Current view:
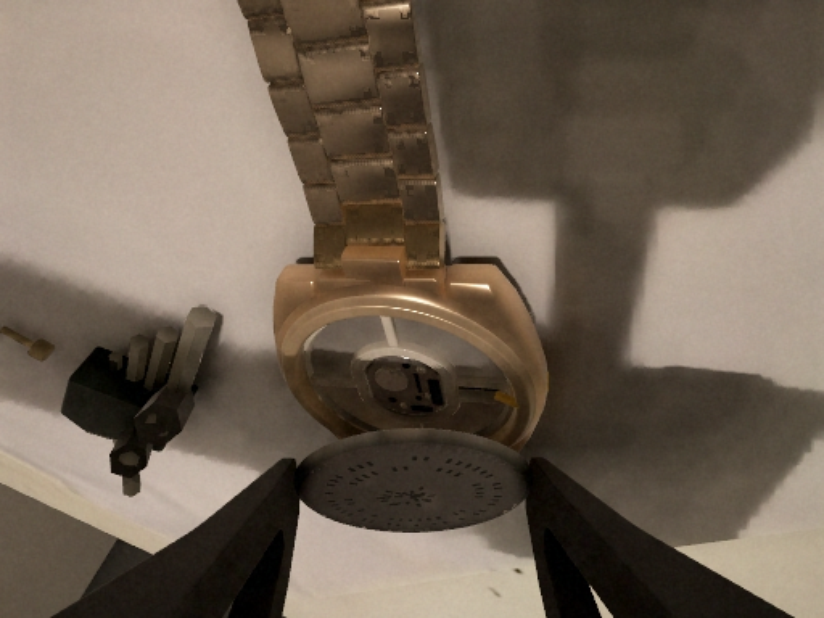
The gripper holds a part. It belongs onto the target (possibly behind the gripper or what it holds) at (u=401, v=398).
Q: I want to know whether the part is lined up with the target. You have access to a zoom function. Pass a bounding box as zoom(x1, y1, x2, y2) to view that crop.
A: zoom(230, 218, 630, 618)
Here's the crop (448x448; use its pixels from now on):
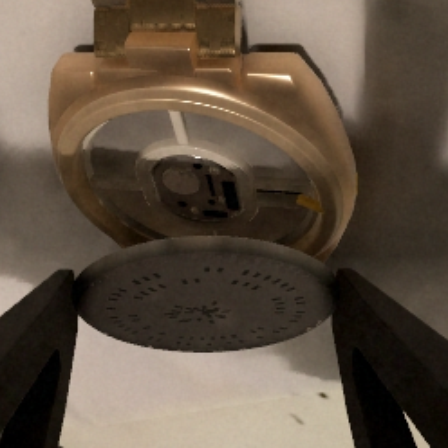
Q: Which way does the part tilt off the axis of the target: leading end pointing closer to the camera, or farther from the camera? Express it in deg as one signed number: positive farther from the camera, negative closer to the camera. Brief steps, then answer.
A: If it were straight, the part would be seen about 64° from end-on
It's seen about 67° from end-on
Its tail end leans 67 - 64 = 3° farther from the camera, so its leading end points closer to the camera
So: -3
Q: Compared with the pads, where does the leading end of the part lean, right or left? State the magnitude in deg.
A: Unclear from this view: somewhere between 21 degrees left and 9 degrees right. I'd look again from closer, or from another side.
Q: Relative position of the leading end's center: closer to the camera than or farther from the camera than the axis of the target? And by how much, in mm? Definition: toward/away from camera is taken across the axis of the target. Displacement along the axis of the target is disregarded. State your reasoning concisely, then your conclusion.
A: Leading end at x=205, y=299, target at x=192, y=202
Gap along the axis ≈ 6.3 mm
Pushed straight on, it lands at x=212, y=270
Its miss has a component of 60.9 px farther from the camera
Scale that way ≈ 2.74 px/mm
Offset = 60.9 / 2.74 = 22.2 mm
So: 22.2 mm farther
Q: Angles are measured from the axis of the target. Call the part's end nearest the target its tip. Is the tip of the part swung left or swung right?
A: It's swung left.
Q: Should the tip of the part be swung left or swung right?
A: It should be swung right.
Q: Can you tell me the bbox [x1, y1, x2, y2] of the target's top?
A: [57, 98, 339, 278]
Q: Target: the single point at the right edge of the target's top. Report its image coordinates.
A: x=334, y=238
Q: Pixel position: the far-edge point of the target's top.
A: x=179, y=270
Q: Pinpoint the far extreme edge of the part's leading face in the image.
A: x=191, y=344
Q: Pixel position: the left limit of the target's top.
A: x=55, y=167
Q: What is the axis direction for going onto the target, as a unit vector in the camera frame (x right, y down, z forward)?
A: [0.21, -0.68, 0.70]
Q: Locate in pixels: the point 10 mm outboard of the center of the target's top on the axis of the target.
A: x=179, y=251
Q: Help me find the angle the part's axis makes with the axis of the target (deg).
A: 13
